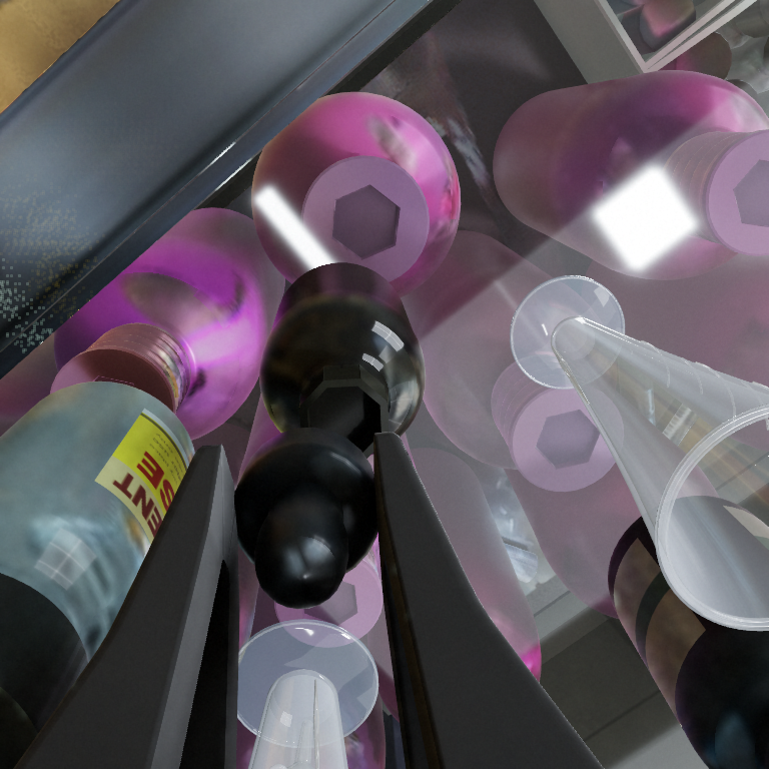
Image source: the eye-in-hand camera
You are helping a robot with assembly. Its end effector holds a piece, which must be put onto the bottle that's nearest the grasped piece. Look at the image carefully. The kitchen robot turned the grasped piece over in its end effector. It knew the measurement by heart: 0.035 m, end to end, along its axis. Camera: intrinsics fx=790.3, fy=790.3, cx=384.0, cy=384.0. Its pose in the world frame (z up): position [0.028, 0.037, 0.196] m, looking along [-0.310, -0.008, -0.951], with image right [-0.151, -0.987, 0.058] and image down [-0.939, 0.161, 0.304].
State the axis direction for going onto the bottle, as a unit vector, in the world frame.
[0.00, 0.00, -1.00]
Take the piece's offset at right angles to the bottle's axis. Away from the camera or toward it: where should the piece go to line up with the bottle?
Toward it
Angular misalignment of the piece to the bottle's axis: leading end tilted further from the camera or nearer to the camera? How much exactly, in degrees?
Further, 9 degrees
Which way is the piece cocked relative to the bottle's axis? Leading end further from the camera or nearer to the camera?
Further
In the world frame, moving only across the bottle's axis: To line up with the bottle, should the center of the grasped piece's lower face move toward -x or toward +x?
+x
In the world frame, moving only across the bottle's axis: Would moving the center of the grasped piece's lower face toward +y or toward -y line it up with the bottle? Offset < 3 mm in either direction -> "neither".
-y
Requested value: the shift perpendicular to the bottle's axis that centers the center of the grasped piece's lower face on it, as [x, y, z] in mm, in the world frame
[4.4, -6.7, 0.0]
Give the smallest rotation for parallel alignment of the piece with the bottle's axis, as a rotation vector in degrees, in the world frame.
[-1, -9, 0]
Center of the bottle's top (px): (344, 421)
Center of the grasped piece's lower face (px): (309, 492)
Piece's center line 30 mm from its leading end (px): (300, 562)
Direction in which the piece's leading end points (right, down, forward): [-0.06, -0.16, 0.99]
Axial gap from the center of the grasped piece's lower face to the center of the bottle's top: 18.3 mm
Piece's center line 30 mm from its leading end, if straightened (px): (301, 596)
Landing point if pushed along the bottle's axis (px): (312, 449)
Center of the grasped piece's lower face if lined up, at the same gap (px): (345, 461)
